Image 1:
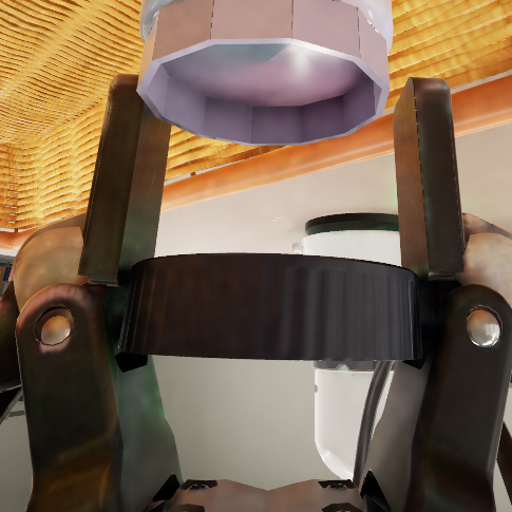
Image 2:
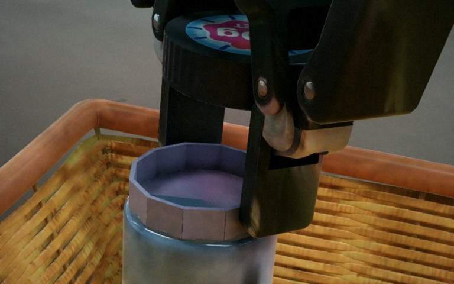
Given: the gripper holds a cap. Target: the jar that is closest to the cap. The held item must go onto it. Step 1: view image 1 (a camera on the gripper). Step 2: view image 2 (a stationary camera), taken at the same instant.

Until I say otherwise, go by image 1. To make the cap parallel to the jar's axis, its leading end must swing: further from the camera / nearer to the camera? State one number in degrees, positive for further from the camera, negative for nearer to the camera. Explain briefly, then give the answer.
If it were straight, the cap would be seen about 84° from end-on
It's seen about 84° from end-on
Its rear end leans 84 - 84 = 0°
So: 0
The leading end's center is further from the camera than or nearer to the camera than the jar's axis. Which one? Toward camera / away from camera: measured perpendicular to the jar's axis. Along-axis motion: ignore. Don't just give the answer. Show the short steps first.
Image 1: leading end at (276, 272), jar at (266, 104)
Image 2: leading end at (248, 77), jar at (203, 172)
Let g be the gap along the axis, d the offset away from image 1's camera, and s the offset to the right in image 1
s ≈ 3.1 mm
In image 1 it looks 31.6 mm out along the axis: 0.91 g + 0.42 d - 0.01 s = 31.6
In image 2 it looks 11.4 mm across the axis (right is positive): 0.89 d - 0.45 s = 11.4
Solving: g = 28.1 mm, d = 14.4 mm
So: further
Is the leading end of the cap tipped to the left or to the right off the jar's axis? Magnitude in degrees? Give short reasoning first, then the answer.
Leading end at (276, 272)
10 mm back along its center line: (274, 331)
If it were straight, that would be at (275, 331)
The difference has a component of 1.3 px to the left
At about 5.58 px/mm, that's 1.3 / 5.58 = 0.2 mm
Its rear end leans asin(0.2 / 10) = 1° that way, so its leading end points to the right
So: 1° right
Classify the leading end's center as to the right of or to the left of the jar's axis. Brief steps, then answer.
Leading end at (276, 272), jar at (266, 104)
Gap along the axis ≈ 28.2 mm
Pushed straight on, it lands at (280, 133)
Its miss has a component of 15.6 px to the right
Scale that way ≈ 5.05 px/mm
Offset = 15.6 / 5.05 = 3.1 mm
So: right
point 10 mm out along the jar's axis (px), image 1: (264, 155)
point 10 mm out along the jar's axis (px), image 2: (205, 143)
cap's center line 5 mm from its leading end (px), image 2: (250, 62)
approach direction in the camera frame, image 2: [-0.07, 0.91, 0.41]
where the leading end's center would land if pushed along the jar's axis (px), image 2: (240, 162)
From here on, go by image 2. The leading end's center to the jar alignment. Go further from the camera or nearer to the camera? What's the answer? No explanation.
nearer
